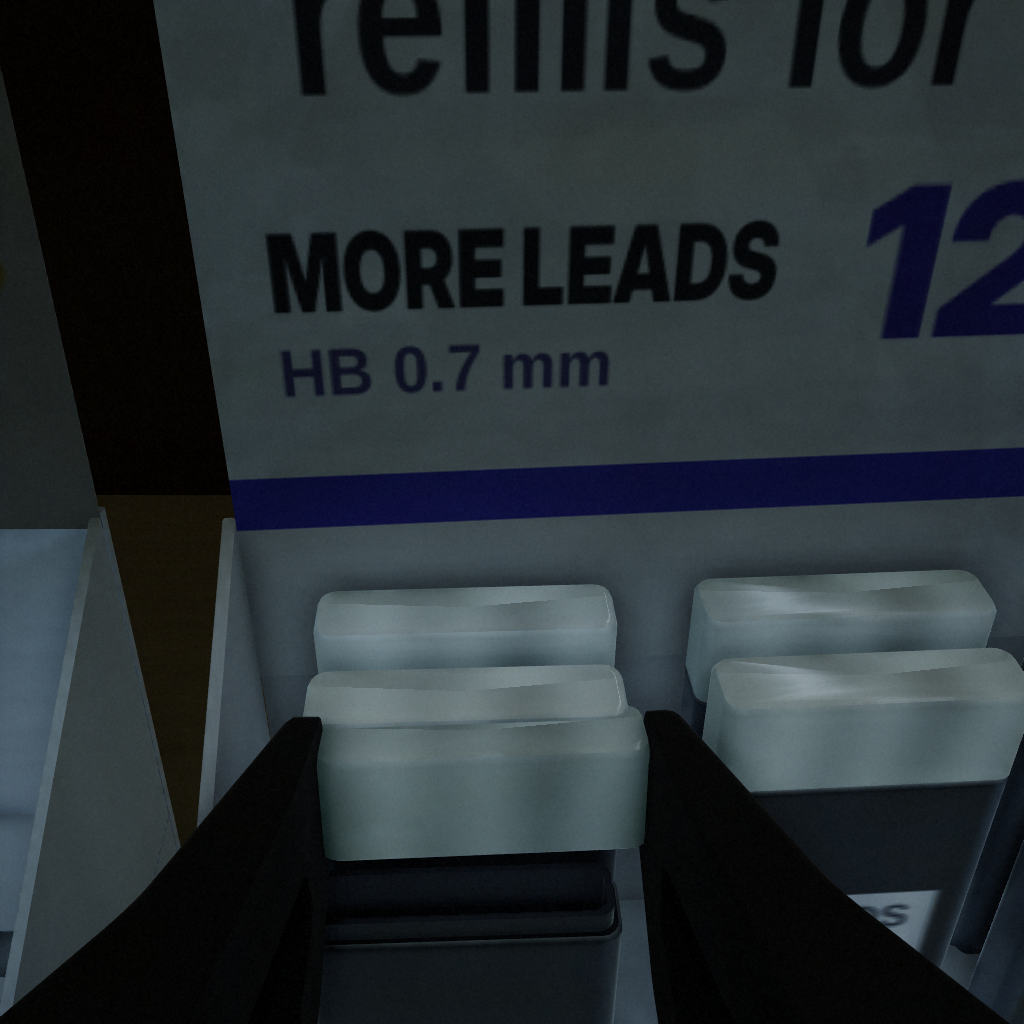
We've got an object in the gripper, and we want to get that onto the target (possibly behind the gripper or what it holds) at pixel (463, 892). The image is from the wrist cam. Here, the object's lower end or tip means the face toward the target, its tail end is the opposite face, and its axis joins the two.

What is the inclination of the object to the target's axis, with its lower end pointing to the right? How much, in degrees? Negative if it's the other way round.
1

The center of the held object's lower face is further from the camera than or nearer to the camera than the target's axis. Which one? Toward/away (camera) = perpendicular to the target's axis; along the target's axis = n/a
Further

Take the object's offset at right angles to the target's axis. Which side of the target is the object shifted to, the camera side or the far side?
The far side, 3.3 mm.

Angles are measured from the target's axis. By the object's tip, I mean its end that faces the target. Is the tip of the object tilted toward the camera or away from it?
toward

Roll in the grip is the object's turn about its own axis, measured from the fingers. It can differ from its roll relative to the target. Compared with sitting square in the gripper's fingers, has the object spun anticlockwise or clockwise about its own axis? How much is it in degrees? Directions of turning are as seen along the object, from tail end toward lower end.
1° anticlockwise

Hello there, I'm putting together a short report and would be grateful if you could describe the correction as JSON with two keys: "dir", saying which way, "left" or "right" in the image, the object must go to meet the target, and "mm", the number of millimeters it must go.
{"dir": "left", "mm": 2.2}

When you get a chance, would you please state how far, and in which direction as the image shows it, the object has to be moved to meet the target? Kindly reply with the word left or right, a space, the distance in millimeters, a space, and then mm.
left 2.2 mm
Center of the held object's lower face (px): (484, 828)
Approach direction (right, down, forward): [-0.01, 0.84, 0.55]
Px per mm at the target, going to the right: 9.9
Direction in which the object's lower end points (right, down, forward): [0.01, 0.91, 0.42]
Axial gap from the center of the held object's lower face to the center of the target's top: 5.6 mm
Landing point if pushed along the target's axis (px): (484, 865)
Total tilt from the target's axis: 9°
